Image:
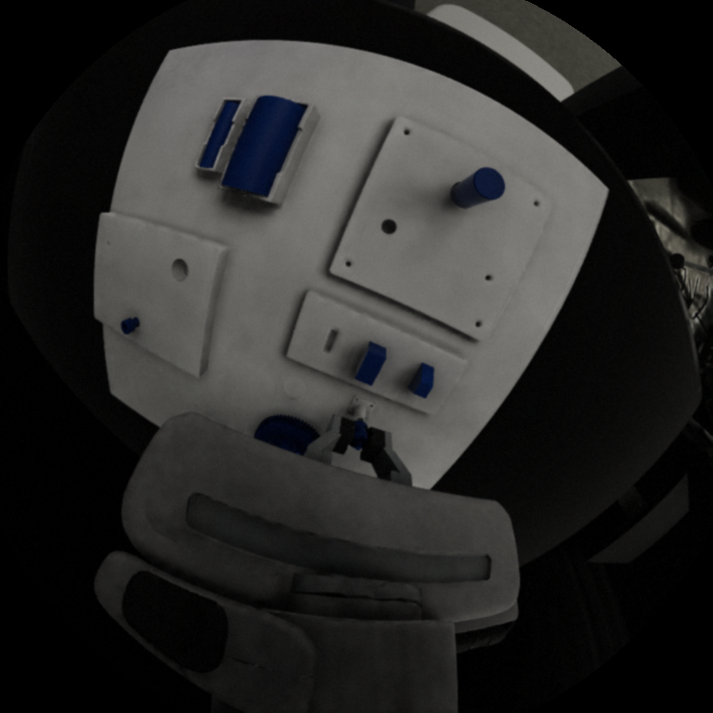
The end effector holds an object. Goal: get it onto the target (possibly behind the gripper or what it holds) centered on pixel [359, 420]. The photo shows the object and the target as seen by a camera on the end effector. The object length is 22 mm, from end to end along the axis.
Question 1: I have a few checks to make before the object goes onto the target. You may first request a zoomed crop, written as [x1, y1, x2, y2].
[320, 390, 420, 490]
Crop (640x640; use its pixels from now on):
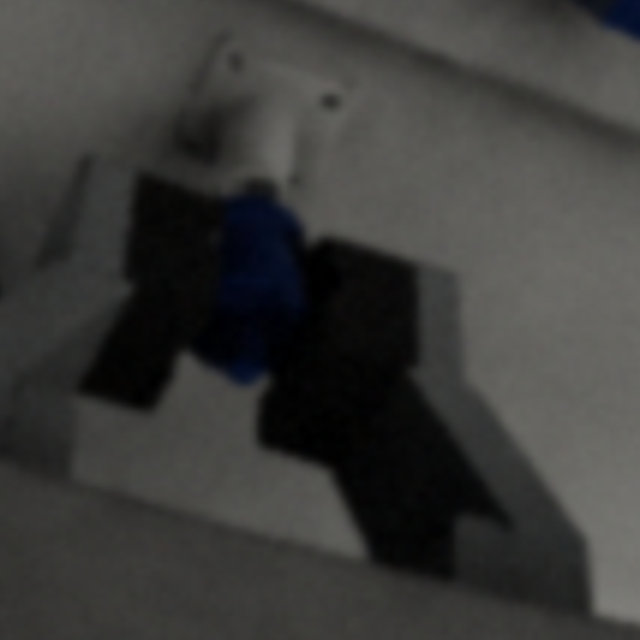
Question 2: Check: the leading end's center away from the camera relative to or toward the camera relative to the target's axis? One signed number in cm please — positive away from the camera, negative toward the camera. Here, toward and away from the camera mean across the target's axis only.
-0.21
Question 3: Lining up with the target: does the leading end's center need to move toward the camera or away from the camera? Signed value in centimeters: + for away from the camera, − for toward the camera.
0.21
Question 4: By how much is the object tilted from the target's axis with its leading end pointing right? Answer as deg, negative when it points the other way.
-5
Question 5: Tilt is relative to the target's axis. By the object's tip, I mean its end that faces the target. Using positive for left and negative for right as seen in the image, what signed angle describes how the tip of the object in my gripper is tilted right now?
5°
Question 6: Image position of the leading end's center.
[242, 244]
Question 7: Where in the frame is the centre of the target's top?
[250, 197]
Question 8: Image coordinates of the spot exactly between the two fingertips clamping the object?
[247, 245]
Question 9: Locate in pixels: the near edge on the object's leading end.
[249, 191]
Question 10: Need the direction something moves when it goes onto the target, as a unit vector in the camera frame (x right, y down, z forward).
[0.10, -0.41, 0.91]
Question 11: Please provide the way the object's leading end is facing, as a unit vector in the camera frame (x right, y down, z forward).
[-0.01, -0.35, 0.94]
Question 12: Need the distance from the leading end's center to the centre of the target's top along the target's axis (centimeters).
1.08 cm
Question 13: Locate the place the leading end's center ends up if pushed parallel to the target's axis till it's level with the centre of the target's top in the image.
[251, 183]
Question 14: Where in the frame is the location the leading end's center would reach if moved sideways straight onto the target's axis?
[241, 258]
